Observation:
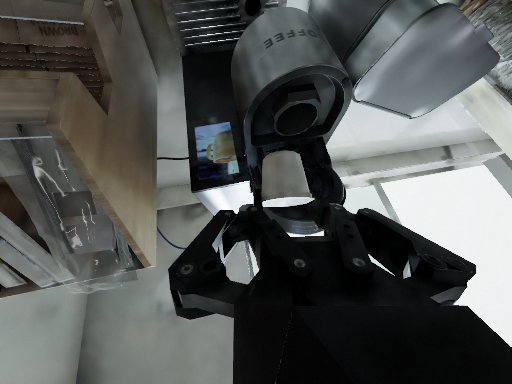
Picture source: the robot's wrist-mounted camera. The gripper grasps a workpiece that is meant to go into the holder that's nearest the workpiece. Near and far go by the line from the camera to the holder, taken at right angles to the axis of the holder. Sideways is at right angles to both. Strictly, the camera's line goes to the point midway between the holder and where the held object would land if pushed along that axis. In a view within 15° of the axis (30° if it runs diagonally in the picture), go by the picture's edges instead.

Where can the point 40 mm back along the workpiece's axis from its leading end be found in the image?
x=285, y=198

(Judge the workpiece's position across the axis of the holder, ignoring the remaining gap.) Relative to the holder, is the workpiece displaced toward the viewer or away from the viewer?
Toward the viewer

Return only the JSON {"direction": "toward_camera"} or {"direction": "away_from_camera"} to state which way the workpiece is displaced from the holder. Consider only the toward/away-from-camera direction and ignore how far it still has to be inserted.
{"direction": "toward_camera"}

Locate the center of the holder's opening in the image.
x=296, y=120

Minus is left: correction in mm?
27.1 mm

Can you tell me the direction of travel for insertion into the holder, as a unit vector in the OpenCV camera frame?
[-0.21, -0.91, 0.37]

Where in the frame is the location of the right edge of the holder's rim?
x=317, y=110

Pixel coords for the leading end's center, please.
x=281, y=158

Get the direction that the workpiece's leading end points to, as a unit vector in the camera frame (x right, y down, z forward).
[-0.07, -0.97, 0.23]

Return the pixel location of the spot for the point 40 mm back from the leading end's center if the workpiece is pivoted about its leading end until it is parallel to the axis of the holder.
x=292, y=195

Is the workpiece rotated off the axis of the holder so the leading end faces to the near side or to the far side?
near side

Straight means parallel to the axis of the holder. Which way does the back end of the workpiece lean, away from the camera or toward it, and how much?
Away from the camera, 5.2 degrees.
